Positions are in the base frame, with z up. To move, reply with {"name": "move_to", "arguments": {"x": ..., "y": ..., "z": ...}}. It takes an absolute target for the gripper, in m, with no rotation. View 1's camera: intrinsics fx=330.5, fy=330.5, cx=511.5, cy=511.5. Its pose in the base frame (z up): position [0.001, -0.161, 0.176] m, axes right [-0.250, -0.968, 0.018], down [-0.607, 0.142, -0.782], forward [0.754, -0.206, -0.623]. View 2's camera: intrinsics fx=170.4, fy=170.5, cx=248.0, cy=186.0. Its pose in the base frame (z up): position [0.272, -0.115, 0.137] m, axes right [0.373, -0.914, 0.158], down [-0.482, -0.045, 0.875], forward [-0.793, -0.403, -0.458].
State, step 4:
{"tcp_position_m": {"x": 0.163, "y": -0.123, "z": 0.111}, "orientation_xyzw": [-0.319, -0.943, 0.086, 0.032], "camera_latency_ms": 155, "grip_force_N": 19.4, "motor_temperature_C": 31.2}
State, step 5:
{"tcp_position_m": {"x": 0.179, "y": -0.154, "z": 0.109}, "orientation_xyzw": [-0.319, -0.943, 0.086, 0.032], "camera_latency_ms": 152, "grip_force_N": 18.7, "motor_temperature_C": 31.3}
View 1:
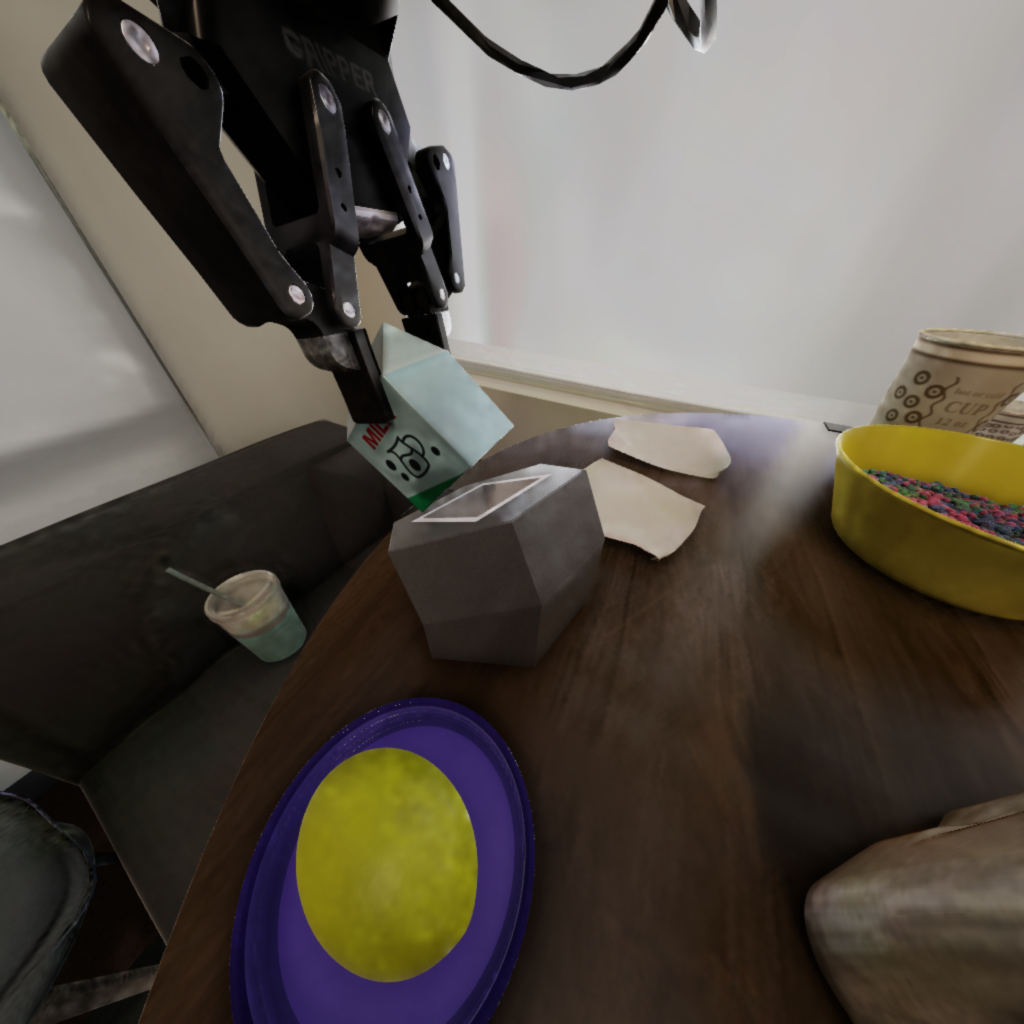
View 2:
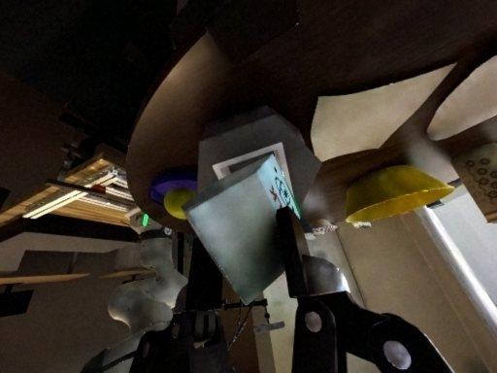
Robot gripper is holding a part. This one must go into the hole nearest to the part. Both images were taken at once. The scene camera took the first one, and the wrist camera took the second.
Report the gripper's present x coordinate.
0.179 m

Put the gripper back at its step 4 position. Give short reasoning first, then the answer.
Now at {"x": 0.179, "y": -0.154, "z": 0.109}
Move by {"x": -0.016, "y": 0.031, "z": 0.002}
x: 0.179 - 0.016 = 0.163
y: -0.154 + 0.031 = -0.123
z: 0.109 + 0.002 = 0.111
Answer: {"name": "move_to", "arguments": {"x": 0.163, "y": -0.123, "z": 0.111}}
